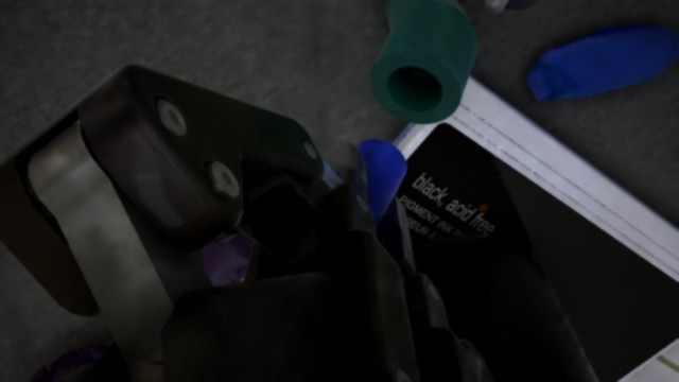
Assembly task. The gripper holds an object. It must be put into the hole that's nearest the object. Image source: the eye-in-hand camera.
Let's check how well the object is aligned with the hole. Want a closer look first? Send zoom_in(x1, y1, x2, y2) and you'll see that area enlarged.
zoom_in(330, 0, 530, 200)
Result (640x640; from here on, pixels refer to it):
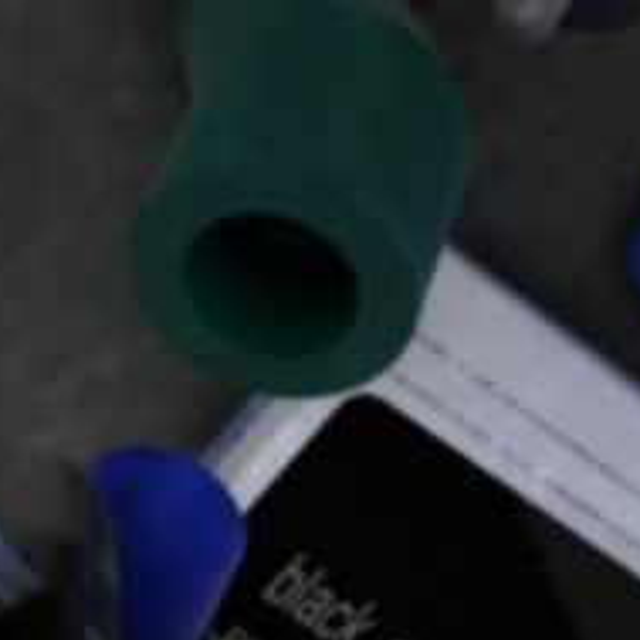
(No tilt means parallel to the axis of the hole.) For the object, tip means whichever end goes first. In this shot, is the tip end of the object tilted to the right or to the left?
It's tilted to the right.
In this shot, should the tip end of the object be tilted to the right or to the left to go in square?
It should be tilted to the left.
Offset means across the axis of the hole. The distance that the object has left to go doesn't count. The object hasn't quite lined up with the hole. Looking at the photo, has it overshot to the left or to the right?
It has overshot to the left.
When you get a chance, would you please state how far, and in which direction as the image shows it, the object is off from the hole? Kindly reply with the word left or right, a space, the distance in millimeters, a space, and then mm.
left 1 mm
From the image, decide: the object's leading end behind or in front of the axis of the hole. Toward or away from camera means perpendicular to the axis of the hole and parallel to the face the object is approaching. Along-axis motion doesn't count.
Behind
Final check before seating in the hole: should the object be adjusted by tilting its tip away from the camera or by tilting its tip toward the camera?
It should be adjusted by tilting its tip 4° toward the camera.
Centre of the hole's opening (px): (269, 287)
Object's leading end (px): (161, 515)
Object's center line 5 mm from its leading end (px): (142, 548)
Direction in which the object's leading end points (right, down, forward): [0.40, -0.66, 0.64]
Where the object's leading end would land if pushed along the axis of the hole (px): (234, 342)
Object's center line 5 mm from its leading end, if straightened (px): (145, 553)
